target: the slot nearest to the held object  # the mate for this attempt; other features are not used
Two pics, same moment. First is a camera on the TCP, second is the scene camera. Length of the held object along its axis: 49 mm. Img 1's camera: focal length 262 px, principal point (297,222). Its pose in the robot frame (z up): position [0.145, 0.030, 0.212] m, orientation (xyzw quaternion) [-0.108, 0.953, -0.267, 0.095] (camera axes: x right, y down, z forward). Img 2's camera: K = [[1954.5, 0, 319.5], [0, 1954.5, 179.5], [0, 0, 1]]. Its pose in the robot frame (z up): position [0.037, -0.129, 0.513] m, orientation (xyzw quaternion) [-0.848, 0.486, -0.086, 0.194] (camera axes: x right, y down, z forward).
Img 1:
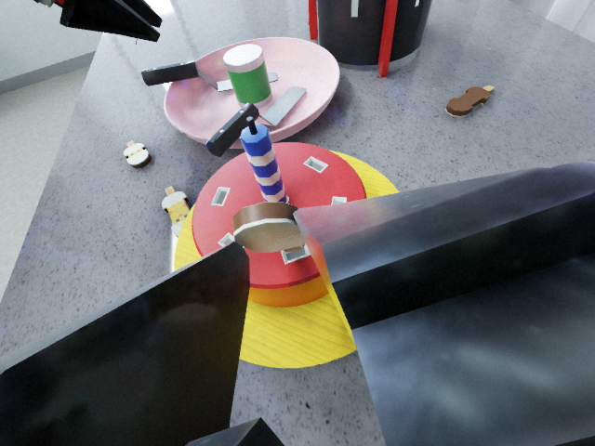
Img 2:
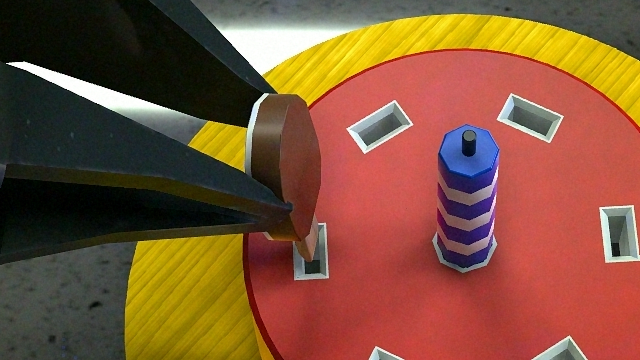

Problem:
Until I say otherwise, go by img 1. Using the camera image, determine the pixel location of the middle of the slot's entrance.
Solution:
(295,252)
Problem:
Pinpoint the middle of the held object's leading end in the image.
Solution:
(295,249)
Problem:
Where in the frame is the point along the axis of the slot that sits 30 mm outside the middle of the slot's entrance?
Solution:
(286,221)
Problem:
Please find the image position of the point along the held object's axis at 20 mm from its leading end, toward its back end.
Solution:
(282,238)
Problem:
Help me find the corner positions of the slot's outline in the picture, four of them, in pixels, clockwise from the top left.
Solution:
(283,252), (304,244), (308,253), (286,261)
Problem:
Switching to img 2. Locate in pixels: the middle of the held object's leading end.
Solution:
(312,248)
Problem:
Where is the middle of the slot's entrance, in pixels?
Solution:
(310,251)
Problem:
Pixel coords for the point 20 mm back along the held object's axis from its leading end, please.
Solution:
(294,198)
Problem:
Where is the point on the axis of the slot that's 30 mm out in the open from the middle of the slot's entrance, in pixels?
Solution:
(303,199)
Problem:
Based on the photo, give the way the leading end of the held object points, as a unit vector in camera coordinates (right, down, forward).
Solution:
[0.19, 0.59, 0.78]
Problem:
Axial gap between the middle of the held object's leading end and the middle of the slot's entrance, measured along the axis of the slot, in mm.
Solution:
2.7 mm
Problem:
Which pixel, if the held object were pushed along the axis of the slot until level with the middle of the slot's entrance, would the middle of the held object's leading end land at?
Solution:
(312,253)
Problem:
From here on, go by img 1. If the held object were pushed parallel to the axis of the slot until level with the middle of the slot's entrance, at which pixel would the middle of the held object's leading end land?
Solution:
(296,251)
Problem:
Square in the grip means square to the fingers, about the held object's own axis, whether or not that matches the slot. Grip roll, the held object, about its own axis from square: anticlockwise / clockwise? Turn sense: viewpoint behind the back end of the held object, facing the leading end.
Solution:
clockwise
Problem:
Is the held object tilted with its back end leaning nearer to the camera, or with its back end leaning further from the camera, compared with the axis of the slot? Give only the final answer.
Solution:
nearer
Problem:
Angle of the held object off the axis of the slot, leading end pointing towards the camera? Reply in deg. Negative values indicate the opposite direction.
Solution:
-9
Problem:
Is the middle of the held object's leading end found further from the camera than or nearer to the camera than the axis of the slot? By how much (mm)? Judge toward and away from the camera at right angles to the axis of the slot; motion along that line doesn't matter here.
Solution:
0.6 mm further
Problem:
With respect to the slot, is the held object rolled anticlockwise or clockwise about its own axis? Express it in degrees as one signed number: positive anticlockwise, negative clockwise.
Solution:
-12
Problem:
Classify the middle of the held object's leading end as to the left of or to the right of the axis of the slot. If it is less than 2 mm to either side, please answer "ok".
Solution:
ok
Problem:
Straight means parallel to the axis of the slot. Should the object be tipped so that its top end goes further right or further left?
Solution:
right
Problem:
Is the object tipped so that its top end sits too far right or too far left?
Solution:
left
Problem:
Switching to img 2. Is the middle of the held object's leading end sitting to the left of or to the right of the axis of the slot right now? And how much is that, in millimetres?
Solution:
0.5 mm right
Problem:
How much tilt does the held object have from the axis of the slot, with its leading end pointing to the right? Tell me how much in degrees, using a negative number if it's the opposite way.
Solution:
7
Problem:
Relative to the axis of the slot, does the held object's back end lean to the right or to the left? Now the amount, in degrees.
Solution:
7 degrees left
